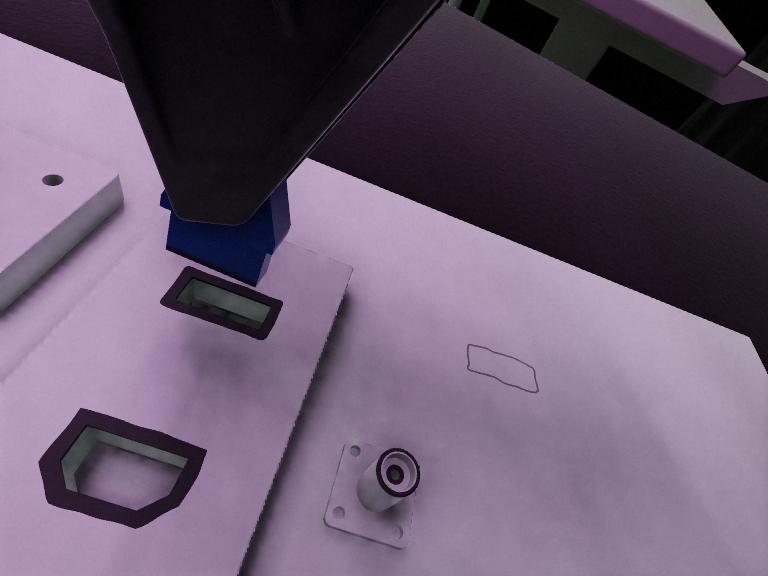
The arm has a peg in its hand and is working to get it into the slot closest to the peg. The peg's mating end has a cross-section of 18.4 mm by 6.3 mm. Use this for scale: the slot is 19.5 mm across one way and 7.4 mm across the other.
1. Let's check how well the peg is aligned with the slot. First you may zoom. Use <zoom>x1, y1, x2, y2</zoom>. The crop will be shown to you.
<zoom>80, 170, 300, 390</zoom>
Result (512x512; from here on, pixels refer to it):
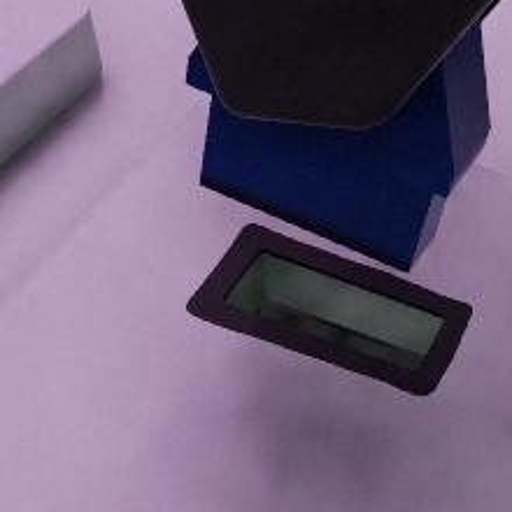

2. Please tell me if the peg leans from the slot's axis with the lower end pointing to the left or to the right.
Left

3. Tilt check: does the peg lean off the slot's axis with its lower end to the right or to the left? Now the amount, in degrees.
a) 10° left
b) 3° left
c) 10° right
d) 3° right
a

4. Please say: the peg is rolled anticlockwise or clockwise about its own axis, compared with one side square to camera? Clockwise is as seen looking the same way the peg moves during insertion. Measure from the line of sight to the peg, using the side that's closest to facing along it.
Clockwise

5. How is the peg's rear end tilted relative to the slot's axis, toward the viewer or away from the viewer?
Away

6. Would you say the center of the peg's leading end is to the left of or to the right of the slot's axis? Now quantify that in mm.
1.4 mm left

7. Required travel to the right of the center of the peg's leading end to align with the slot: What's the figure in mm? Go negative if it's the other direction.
1.4

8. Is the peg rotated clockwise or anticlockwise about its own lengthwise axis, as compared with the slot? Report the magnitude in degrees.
0°

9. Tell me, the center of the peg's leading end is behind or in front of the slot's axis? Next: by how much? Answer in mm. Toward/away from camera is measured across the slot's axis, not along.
1.0 mm behind

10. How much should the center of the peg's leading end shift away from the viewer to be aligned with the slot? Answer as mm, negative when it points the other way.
-1.0
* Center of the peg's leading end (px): (322, 211)
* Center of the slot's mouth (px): (337, 308)
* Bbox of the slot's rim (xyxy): [219, 246, 447, 372]
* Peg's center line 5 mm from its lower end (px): (332, 165)
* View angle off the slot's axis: 35°
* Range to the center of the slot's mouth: 9.9 cm
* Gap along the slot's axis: 13.4 mm
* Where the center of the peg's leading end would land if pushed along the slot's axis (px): (322, 300)
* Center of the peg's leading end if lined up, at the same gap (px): (338, 220)
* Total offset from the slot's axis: 1.7 mm
